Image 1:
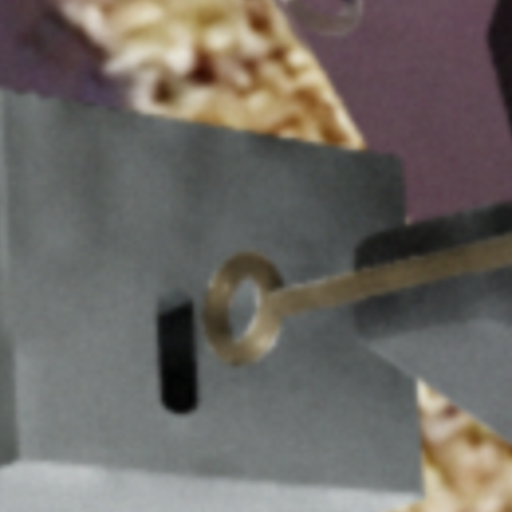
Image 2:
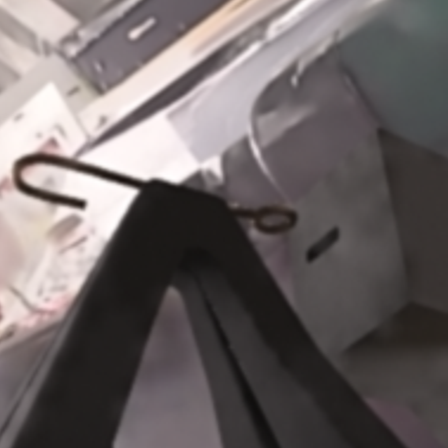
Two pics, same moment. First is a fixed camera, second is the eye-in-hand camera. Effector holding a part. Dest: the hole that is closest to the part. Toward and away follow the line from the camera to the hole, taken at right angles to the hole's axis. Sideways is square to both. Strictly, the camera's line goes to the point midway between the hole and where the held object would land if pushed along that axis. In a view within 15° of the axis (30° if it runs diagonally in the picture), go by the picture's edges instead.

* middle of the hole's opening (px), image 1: [176, 350]
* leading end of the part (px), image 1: [207, 314]
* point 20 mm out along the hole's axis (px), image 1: [338, 281]
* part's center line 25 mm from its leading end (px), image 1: [441, 274]
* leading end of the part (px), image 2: [295, 223]
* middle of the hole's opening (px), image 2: [322, 244]
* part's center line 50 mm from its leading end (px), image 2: [20, 155]
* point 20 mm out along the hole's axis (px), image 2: [229, 209]
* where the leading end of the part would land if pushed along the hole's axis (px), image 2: [324, 234]
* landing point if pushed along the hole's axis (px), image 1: [157, 336]
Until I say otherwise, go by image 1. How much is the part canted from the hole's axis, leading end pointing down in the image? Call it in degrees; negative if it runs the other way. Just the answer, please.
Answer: -9
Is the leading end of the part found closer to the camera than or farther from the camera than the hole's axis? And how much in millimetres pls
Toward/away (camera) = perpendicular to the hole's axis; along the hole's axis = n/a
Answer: closer, 1.1 mm
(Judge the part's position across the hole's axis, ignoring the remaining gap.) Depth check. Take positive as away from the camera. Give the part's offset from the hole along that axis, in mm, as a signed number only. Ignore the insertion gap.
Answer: -1.1
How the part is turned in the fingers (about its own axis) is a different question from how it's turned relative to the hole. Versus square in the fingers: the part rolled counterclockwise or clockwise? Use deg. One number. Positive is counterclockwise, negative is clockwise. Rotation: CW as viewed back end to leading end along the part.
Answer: -1
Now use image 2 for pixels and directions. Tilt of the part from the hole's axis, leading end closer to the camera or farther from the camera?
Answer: closer
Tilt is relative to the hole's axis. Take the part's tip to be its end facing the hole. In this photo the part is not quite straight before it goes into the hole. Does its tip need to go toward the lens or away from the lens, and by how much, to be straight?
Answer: Away from the lens, 3°
